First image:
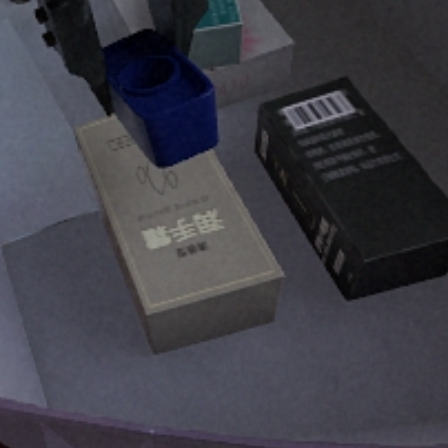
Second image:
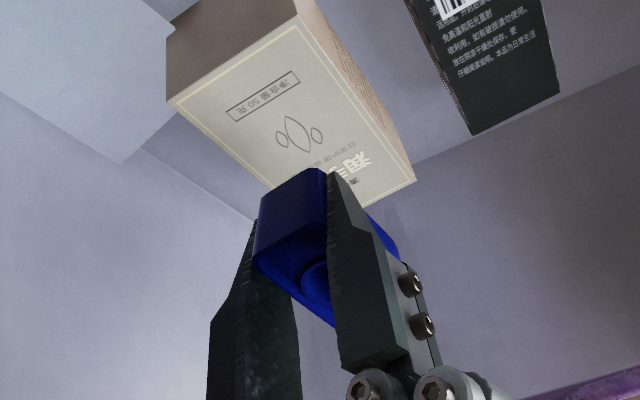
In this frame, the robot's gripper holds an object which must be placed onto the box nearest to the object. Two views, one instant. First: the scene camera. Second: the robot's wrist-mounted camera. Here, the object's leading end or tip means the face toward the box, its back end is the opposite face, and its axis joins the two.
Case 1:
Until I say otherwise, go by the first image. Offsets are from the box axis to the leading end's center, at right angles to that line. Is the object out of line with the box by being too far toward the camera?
No
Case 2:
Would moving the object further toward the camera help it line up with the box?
Yes
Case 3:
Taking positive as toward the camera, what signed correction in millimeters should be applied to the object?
+4.3 mm
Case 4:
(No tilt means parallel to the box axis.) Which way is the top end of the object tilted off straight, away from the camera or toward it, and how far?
Away from the camera, 11 degrees
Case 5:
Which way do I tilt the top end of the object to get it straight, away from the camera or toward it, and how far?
Toward the camera, 11 degrees
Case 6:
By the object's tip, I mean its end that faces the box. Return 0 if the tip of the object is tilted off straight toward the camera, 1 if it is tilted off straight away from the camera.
0
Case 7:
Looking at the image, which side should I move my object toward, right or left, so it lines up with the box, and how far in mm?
Left, 0.9 mm
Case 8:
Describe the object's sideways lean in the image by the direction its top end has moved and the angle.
Left, 6°
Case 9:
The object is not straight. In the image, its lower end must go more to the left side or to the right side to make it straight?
left
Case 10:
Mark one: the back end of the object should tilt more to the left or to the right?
right
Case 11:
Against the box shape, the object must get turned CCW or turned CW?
CW
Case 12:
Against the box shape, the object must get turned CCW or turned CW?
CW
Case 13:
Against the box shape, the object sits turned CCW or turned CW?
CCW
